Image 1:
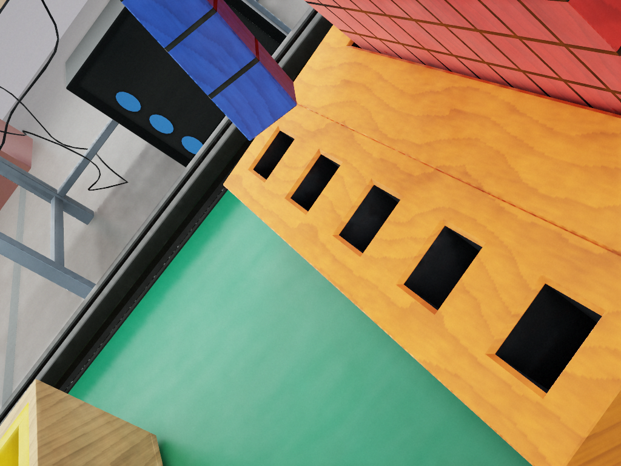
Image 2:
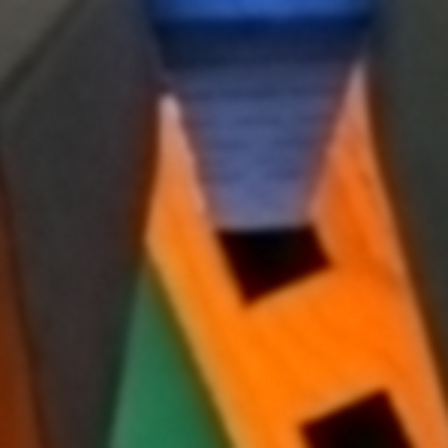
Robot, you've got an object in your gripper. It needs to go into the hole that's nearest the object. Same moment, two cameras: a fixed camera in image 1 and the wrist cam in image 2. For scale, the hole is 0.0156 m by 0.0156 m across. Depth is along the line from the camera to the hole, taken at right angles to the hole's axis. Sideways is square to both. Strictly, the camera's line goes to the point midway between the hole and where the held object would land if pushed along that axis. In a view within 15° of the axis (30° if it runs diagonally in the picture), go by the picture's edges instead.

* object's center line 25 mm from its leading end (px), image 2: (256, 153)
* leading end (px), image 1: (272, 111)
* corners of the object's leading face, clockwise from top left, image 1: (248, 117), (293, 82), (297, 105), (249, 141)
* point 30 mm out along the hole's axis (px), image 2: (232, 244)
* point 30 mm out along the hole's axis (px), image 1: (273, 150)

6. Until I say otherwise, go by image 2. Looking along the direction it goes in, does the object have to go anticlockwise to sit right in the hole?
Yes

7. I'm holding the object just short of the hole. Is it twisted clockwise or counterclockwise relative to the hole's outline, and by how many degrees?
Clockwise, 21 degrees.
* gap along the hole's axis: 33 mm
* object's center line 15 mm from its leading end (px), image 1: (230, 64)
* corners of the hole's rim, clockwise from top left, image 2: (201, 216), (294, 174), (336, 269), (242, 310)
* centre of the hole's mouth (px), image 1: (366, 216)
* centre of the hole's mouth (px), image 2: (268, 242)
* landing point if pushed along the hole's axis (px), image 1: (371, 184)

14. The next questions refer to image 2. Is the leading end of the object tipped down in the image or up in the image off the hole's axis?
down
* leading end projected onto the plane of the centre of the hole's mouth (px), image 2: (293, 182)
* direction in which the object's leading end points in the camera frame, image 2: [-0.01, 0.26, 0.96]

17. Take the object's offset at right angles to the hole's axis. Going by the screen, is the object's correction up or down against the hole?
The correction is down on the screen.

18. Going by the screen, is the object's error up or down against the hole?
The error is up on the screen.

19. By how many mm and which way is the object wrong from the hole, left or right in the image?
4 mm right
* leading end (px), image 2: (256, 177)
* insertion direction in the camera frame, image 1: [0.74, 0.49, 0.46]
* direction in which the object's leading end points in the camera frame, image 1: [0.61, 0.65, 0.45]
